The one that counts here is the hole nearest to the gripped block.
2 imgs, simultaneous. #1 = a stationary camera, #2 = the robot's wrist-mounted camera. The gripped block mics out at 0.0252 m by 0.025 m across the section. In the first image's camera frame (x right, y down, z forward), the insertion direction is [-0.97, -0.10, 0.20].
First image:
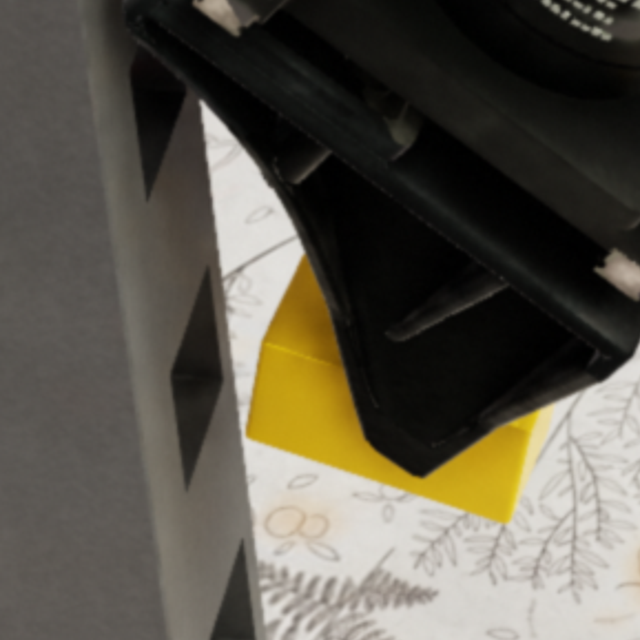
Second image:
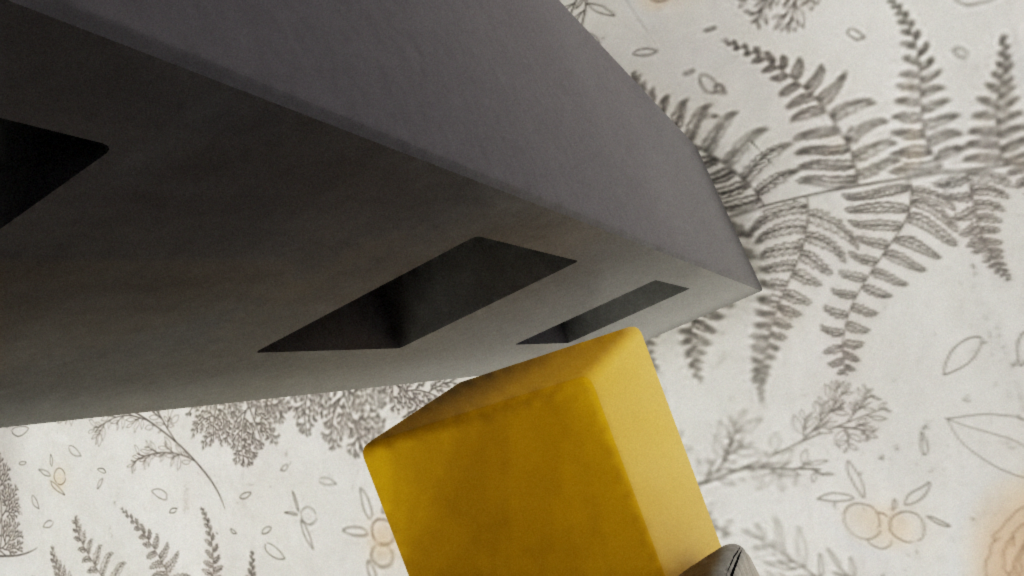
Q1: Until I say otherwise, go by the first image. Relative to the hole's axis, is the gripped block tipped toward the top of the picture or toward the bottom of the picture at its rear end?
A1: Down
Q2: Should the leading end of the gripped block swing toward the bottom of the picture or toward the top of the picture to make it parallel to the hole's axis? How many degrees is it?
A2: Down, 13°
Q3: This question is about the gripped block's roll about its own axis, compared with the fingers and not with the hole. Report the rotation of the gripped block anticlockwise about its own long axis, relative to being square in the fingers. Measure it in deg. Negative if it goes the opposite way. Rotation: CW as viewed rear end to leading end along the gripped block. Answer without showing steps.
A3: -1
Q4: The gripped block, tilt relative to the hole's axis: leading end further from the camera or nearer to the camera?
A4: Nearer
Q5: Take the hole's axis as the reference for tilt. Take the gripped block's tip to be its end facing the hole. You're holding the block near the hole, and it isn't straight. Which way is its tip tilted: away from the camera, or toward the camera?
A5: toward
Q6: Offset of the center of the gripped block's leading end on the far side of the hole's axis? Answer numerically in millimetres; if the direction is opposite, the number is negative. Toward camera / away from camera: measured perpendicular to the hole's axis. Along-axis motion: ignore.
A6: +3.1
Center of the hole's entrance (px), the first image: [197, 378]
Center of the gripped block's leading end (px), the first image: [273, 343]
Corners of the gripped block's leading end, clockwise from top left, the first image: [304, 247], [286, 346], [242, 439], [260, 340]
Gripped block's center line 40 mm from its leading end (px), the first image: [487, 414]
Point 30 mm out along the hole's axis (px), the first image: [363, 394]
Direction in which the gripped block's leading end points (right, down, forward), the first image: [-0.94, -0.31, 0.12]
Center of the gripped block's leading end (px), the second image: [509, 379]
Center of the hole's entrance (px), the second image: [430, 302]
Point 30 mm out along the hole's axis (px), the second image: [521, 552]
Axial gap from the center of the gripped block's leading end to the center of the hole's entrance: 12.4 mm
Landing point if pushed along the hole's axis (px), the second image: [470, 275]
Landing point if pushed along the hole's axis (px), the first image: [205, 336]
